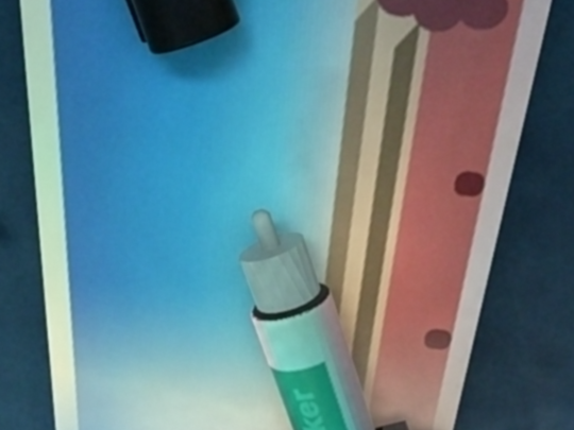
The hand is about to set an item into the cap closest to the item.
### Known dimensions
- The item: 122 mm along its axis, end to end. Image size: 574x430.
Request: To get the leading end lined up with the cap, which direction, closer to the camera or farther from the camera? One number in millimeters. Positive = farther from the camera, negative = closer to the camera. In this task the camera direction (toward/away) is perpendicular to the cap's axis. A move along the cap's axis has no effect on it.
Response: 6.4

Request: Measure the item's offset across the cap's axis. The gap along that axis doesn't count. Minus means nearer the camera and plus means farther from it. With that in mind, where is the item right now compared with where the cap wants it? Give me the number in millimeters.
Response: -6.4 mm

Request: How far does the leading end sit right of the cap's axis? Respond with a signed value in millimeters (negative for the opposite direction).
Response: 0.4

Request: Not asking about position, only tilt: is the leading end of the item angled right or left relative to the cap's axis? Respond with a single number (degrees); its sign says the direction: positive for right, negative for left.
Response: 0

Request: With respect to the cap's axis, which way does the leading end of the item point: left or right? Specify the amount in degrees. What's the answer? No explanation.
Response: 0°

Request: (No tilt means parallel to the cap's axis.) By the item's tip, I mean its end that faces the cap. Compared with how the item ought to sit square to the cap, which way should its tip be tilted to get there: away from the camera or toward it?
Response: Toward it

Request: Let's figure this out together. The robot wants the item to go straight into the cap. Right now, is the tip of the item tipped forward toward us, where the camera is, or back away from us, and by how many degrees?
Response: Back away from us, 4 degrees.

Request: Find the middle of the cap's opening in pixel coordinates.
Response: (196, 38)

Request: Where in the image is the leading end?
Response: (258, 209)

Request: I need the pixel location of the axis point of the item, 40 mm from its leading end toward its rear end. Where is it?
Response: (321, 392)

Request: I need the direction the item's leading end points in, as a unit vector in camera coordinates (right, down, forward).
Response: [-0.31, -0.86, -0.41]

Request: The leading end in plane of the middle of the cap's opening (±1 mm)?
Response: no

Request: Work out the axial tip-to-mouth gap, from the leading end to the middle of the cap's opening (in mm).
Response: 30.5 mm

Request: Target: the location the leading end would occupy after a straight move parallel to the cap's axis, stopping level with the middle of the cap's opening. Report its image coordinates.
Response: (200, 42)
